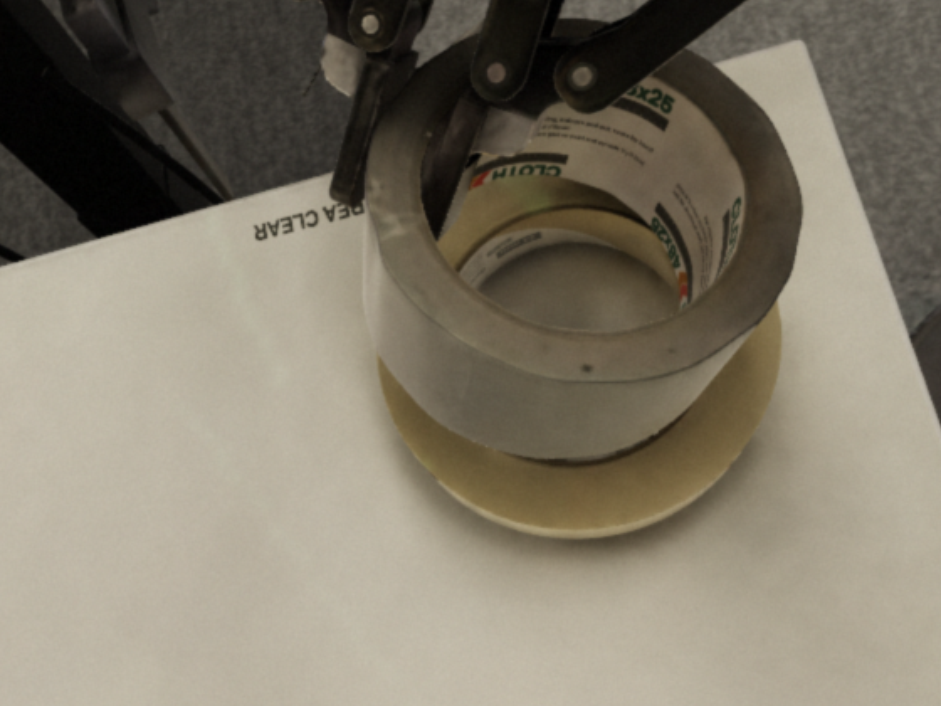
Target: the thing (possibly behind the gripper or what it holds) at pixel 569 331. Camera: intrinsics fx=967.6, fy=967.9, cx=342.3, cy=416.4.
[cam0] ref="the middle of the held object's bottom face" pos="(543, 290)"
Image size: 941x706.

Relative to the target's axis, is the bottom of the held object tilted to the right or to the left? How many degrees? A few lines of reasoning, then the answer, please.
Bottom at (543, 290)
50 mm back along its center line: (581, 184)
If it were straight, that would be at (535, 215)
The difference has a component of 49.4 px to the right
At about 4.4 px/mm, that's 49.4 / 4.4 = 11.2 mm
Its back end leans asin(11.2 / 50) = 13° that way, so its bottom points to the left
Final answer: 13 deg left

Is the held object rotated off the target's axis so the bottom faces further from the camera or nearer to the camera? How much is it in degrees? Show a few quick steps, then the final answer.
Bottom at (543, 290)
50 mm back along its center line: (581, 184)
If it were straight, that would be at (535, 215)
The difference has a component of 27.8 px further from the camera
At about 3.94 px/mm, that's 27.8 / 3.94 = 7.1 mm
Its back end leans asin(7.1 / 50) = 8° that way, so its bottom points nearer to the camera
Final answer: 8 deg nearer

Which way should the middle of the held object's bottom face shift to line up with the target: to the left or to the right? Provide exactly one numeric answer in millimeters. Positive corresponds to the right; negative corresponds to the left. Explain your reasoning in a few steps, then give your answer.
Bottom at (543, 290), target at (569, 331)
Gap along the axis ≈ 16.2 mm
Pushed straight on, it lands at (546, 309)
Its miss has a component of 20.9 px to the left
Scale that way ≈ 3.46 px/mm
Offset = 20.9 / 3.46 = 6.0 mm
Final answer: 6.0

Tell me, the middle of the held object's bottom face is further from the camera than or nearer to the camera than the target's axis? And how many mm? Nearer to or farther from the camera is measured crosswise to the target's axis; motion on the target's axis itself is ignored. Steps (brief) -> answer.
Bottom at (543, 290), target at (569, 331)
Gap along the axis ≈ 16.2 mm
Pushed straight on, it lands at (546, 309)
Its miss has a component of 24.9 px further from the camera
Scale that way ≈ 3.21 px/mm
Offset = 24.9 / 3.21 = 7.8 mm
Final answer: 7.8 mm further
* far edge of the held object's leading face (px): (526, 141)
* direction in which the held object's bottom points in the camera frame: [0.02, 0.37, 0.93]
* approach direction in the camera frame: [0.24, 0.23, 0.94]
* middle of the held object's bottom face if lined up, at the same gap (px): (568, 313)
